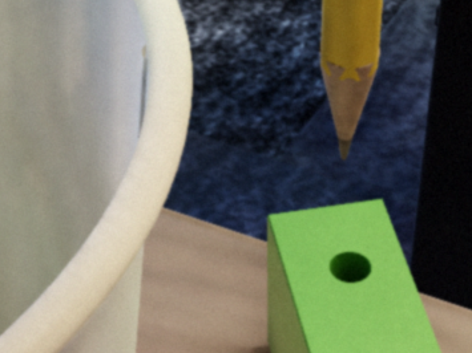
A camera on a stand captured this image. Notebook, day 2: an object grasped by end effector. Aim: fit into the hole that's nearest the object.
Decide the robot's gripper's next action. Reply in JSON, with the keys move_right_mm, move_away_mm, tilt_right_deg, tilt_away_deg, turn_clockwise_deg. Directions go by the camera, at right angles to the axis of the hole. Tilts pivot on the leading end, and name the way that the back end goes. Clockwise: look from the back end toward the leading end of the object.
{"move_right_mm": 1.8, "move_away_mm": 5.1, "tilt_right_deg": 0, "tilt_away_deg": -1, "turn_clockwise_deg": 0}

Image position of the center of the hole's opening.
[350, 267]

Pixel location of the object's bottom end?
[343, 158]

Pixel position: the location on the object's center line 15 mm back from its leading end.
[348, 66]

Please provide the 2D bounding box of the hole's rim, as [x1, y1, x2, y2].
[329, 251, 371, 282]

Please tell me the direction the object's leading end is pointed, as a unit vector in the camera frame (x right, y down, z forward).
[-0.10, 0.66, 0.74]

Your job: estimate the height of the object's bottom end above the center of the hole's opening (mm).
26.3

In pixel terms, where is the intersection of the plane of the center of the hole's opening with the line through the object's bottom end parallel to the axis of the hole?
[336, 291]
